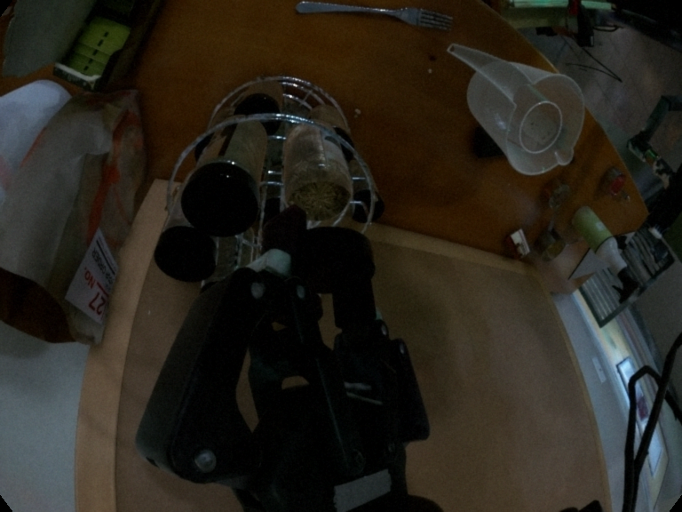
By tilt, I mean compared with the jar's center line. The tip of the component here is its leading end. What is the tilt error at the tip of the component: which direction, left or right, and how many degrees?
Right, 5°

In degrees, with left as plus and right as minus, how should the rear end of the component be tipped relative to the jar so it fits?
-5°

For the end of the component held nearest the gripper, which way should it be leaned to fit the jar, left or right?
right

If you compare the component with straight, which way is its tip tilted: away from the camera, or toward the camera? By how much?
Toward the camera, 11 degrees
